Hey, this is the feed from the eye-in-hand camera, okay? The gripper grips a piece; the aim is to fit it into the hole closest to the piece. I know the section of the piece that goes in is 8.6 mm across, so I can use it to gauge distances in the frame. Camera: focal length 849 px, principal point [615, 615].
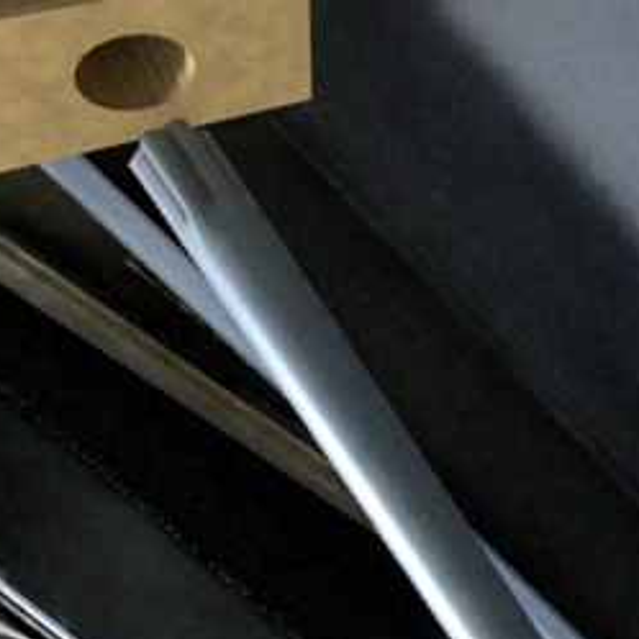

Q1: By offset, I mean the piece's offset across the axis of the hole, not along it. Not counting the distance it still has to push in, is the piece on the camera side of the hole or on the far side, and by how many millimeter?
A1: On the camera side, 1.9 mm.

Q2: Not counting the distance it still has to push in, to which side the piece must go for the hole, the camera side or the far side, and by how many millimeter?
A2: To the far side, 1.9 mm.

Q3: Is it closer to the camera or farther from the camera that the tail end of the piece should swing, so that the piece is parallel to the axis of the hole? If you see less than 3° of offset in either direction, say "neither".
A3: neither

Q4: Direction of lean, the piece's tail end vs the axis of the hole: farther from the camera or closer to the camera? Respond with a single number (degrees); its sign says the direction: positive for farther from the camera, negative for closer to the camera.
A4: 1

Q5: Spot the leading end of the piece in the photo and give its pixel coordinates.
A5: [165, 142]

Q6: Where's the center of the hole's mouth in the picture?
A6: [136, 74]

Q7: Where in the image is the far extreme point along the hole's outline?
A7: [151, 108]

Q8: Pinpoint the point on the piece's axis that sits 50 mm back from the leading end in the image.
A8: [442, 556]

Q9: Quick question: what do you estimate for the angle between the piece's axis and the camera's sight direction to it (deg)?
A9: 62°

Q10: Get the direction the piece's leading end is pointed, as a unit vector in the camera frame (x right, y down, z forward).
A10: [-0.53, -0.83, -0.16]

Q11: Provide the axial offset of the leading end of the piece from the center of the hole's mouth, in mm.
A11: 8.2 mm

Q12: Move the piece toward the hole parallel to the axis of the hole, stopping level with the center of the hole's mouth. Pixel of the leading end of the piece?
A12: [128, 63]
